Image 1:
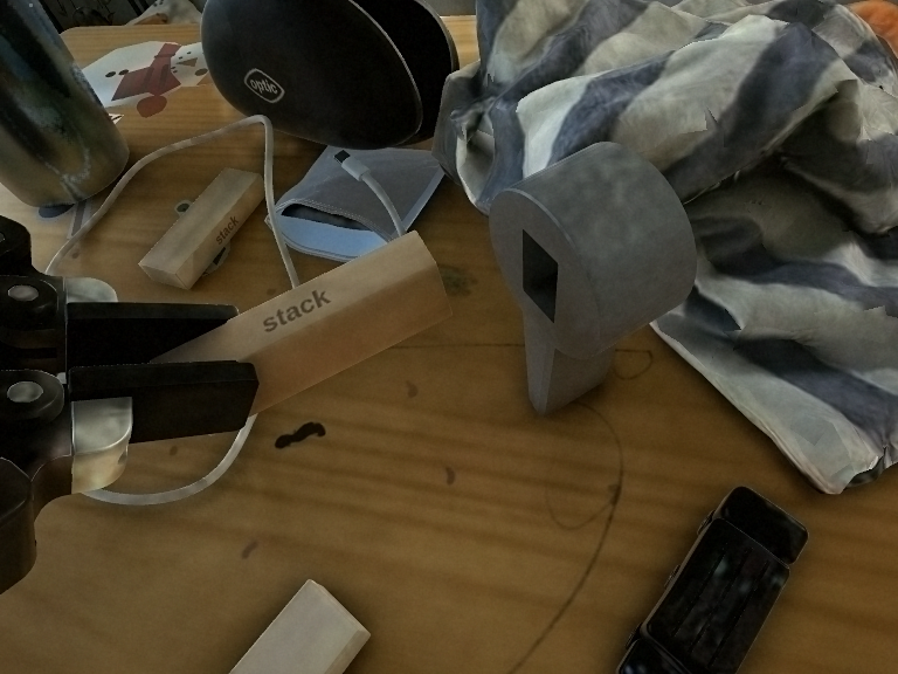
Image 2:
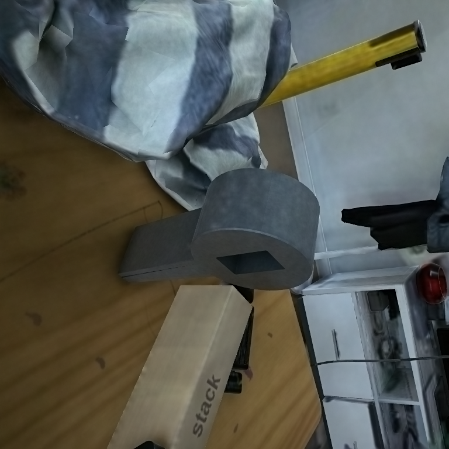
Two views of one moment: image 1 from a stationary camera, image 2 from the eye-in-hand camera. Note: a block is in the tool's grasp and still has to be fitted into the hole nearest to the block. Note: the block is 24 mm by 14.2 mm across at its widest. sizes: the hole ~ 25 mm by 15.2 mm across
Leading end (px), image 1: (435, 274)
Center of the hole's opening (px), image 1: (538, 278)
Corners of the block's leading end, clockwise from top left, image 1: (415, 228), (437, 264), (453, 315), (433, 282)
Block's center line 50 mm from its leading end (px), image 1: (269, 355)
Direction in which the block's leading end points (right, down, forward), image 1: [0.89, -0.45, 0.08]
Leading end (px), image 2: (216, 295)
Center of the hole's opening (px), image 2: (249, 263)
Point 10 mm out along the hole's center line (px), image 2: (245, 285)
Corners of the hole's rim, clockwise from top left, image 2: (215, 257), (266, 250), (285, 269), (235, 274)
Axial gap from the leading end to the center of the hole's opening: 22.5 mm
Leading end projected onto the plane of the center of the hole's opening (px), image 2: (229, 241)
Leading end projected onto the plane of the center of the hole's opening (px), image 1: (503, 238)
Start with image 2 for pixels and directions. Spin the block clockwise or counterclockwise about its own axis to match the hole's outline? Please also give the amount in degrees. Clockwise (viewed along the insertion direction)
Counterclockwise, 1.7°
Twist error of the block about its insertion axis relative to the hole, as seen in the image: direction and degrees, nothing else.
clockwise 1.7°
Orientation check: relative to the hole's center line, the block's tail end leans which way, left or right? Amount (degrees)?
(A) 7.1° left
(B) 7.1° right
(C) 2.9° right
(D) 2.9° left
A
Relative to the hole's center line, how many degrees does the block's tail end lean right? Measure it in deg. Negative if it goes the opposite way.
-7.1
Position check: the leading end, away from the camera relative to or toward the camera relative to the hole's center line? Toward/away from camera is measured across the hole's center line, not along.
Toward
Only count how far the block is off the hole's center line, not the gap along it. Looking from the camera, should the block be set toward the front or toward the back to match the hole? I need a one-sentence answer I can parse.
It should be set toward the back.
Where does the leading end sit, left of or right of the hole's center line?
Left
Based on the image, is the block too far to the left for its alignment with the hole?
Yes
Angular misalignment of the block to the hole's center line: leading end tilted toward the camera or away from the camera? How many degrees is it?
Away, 1.4°
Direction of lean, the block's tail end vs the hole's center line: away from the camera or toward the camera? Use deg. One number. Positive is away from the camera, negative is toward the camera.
-1.4
